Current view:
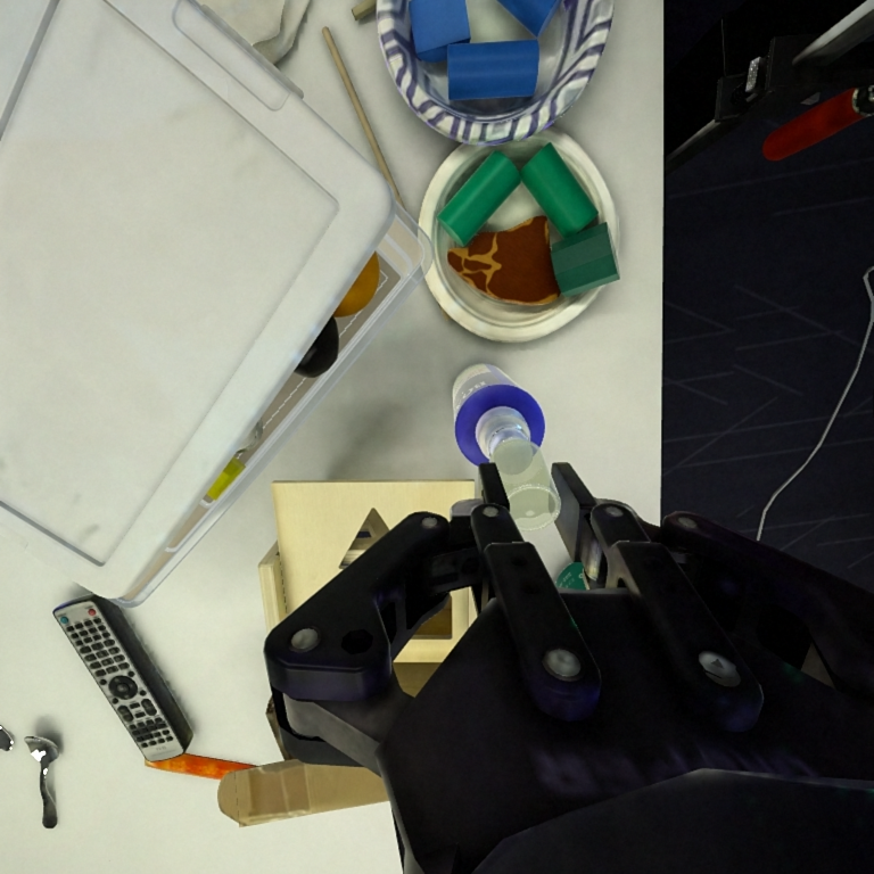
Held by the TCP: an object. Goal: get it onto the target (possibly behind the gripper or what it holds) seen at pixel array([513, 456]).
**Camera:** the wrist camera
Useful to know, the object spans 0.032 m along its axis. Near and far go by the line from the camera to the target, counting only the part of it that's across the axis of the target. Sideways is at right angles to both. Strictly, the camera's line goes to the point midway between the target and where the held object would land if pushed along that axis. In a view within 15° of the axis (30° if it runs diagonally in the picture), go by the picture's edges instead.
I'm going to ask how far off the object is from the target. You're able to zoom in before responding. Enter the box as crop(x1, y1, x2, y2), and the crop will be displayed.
crop(450, 410, 570, 530)
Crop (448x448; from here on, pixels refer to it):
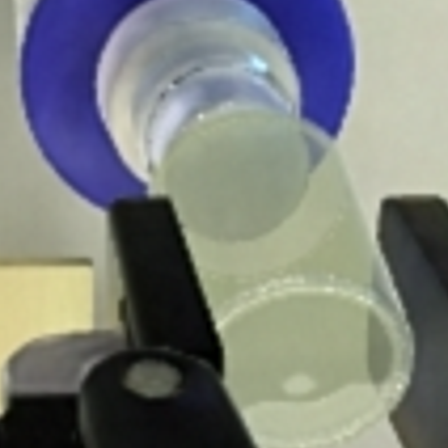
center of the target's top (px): (236, 173)
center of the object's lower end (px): (248, 198)
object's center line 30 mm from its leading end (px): (297, 358)
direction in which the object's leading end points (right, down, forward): [0.00, -0.48, 0.88]
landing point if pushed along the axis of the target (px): (244, 189)

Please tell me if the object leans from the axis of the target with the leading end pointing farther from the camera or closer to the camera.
closer

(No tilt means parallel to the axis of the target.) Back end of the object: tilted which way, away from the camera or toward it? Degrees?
Away from the camera, 12°

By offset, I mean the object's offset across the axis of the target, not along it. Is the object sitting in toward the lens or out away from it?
out

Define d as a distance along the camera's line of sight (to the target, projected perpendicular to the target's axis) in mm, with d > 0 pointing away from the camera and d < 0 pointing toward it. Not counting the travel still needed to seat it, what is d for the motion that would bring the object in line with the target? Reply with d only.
-2.2
